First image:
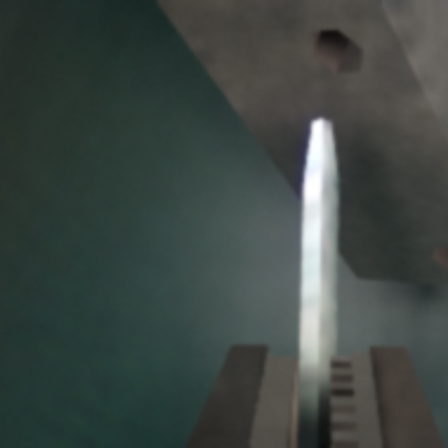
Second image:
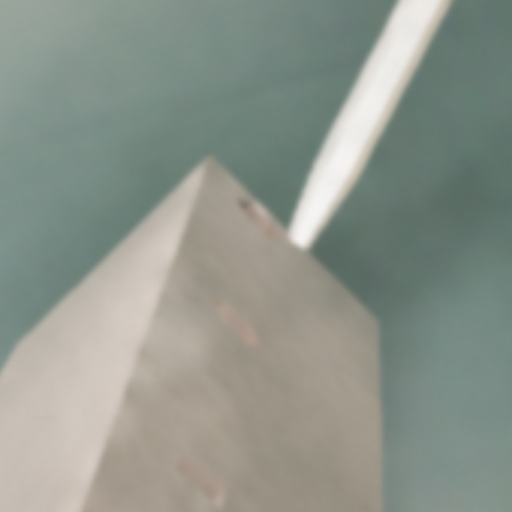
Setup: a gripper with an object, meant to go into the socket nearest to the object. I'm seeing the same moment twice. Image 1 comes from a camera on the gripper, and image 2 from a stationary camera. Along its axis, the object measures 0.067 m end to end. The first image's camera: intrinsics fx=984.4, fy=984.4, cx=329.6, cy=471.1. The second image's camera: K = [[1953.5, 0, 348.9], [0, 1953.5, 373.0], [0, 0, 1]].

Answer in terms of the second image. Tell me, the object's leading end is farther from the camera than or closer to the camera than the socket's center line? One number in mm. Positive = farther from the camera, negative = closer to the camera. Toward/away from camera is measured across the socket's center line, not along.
0.7

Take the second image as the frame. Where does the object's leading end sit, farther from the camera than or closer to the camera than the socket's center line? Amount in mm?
Farther, 0.7 mm
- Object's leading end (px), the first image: [321, 125]
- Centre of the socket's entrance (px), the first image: [336, 52]
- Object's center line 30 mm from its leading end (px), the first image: [317, 369]
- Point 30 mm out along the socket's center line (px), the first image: [244, 272]
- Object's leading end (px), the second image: [297, 243]
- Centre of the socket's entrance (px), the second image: [236, 322]
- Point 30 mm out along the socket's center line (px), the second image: [459, 109]
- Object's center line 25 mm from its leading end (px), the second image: [419, 11]
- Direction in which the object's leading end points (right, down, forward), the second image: [-0.47, 0.87, 0.16]
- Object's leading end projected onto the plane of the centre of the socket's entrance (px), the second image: [227, 310]
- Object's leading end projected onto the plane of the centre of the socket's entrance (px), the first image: [349, 57]

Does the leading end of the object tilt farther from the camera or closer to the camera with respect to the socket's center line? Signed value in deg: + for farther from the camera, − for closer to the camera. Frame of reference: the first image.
6

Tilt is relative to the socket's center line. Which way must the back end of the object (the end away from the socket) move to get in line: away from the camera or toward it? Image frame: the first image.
Away from the camera

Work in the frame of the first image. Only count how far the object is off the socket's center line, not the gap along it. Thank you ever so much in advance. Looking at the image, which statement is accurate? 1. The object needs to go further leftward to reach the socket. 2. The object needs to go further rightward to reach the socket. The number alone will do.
1

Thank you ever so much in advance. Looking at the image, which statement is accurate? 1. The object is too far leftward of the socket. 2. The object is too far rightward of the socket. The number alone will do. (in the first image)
2
